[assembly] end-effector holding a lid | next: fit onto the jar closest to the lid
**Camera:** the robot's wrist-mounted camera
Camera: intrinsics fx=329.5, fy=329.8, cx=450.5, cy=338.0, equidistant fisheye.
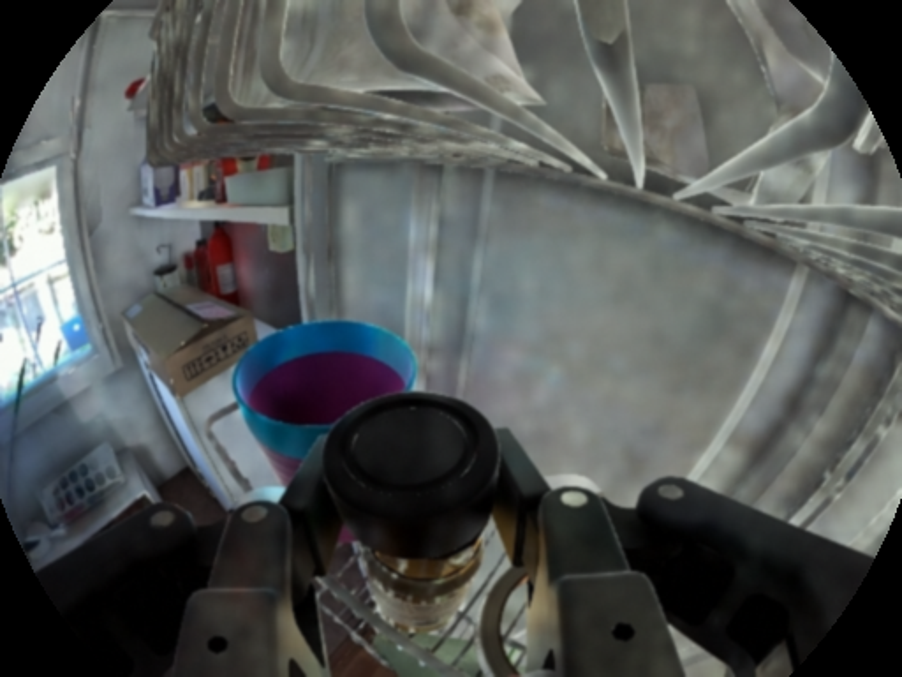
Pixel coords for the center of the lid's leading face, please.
[415, 490]
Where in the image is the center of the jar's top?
[425, 503]
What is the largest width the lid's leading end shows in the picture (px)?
157 px
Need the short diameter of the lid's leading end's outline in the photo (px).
121 px
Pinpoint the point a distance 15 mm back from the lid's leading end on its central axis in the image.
[410, 454]
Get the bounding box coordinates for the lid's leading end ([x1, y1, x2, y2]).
[338, 438, 494, 559]
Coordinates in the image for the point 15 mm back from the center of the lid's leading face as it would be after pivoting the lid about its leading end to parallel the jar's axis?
[417, 456]
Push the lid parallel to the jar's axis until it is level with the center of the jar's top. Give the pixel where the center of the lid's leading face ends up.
[414, 503]
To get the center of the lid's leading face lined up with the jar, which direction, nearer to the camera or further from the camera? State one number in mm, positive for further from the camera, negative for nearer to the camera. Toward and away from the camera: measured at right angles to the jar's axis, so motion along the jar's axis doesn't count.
+0.6
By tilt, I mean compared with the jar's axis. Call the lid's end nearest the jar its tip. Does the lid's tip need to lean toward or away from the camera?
It needs to lean away from the camera.
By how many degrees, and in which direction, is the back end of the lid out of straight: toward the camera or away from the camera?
2.4°, away from the camera
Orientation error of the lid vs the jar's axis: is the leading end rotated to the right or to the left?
Right
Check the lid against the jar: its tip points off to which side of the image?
Right
